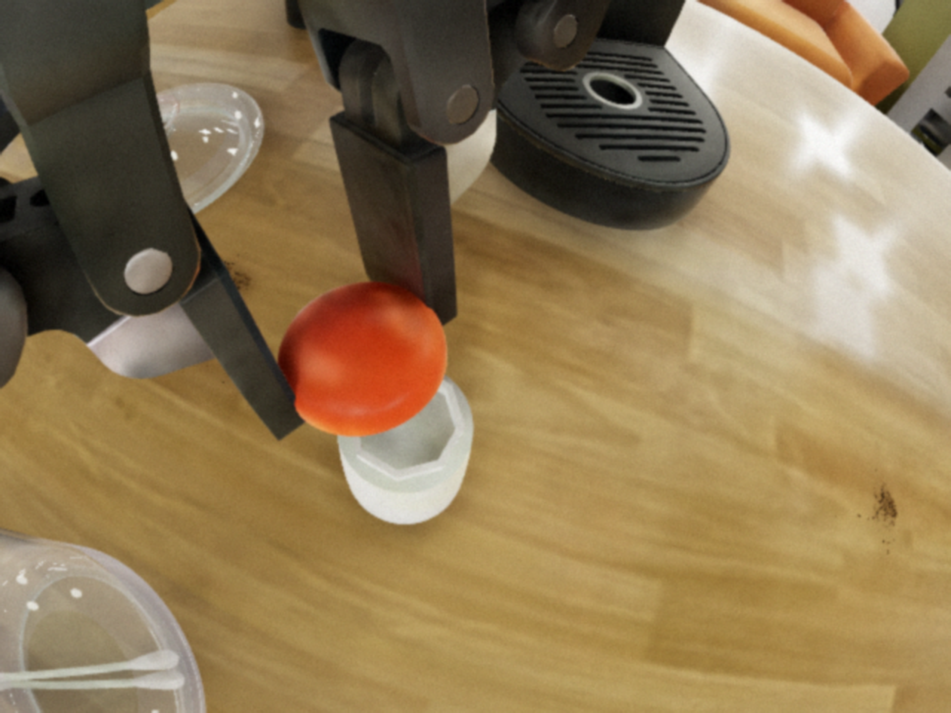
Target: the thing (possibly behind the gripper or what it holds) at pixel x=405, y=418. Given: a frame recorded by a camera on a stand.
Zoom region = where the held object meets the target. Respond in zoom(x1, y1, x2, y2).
zoom(250, 250, 550, 550)
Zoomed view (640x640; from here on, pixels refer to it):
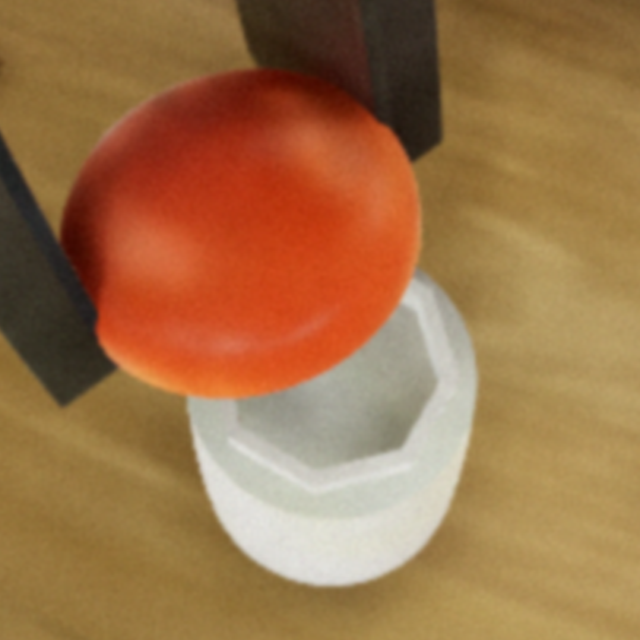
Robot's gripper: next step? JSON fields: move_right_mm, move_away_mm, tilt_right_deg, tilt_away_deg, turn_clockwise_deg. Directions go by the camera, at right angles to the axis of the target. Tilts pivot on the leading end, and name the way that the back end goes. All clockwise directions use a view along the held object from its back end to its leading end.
{"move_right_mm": 6.8, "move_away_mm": -6.4, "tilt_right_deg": 7, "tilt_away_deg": -12, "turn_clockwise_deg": 0}
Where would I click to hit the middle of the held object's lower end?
[242, 238]
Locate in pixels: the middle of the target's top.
[331, 360]
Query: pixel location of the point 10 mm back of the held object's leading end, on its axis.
[215, 161]
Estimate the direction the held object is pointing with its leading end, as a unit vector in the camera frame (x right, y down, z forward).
[0.02, 0.58, 0.81]
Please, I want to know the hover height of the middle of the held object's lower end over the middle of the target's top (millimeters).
15.1 mm
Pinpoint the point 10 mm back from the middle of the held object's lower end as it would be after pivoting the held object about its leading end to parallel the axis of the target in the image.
[233, 183]
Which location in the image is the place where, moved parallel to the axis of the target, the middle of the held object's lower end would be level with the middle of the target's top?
[253, 302]
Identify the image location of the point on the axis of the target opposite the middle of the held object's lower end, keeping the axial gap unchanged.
[333, 305]
